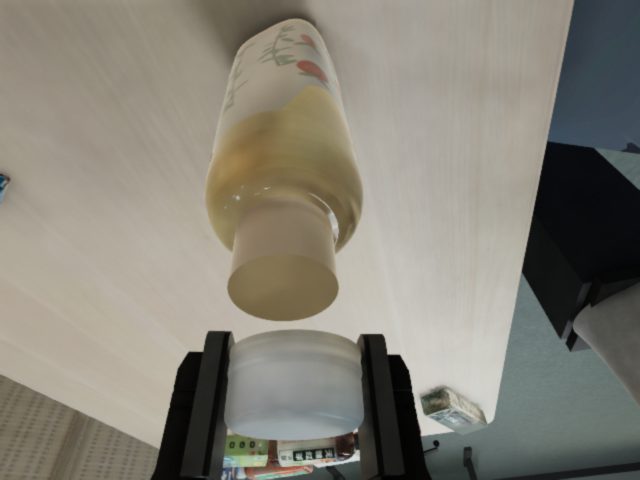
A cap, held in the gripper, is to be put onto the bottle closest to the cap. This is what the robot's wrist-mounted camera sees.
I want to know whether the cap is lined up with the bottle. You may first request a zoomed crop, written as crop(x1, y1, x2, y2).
crop(160, 160, 480, 480)
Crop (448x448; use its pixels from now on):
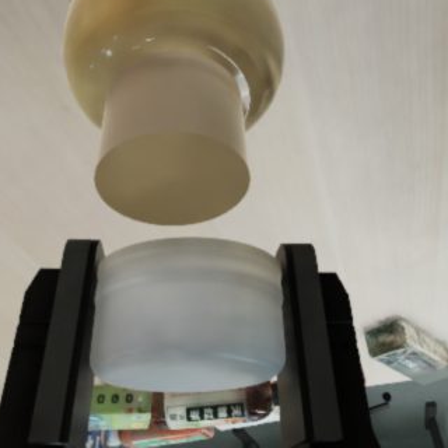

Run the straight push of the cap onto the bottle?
No. Tilt the cap's tail end 8° to the near side, pivoting on its leading end. Shift the cap 3.9 mm left and 13.1 mm to the near side. Then push it straight on.
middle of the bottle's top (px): (173, 183)
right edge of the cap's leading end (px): (280, 273)
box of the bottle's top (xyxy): [94, 131, 250, 226]
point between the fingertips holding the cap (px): (190, 279)
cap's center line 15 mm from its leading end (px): (189, 344)
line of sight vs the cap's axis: 70°
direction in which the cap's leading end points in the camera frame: [-0.03, -0.80, 0.60]
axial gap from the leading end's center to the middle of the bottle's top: 15.3 mm
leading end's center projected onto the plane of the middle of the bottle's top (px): (189, 215)
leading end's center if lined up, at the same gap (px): (171, 243)
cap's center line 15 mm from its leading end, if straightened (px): (190, 341)
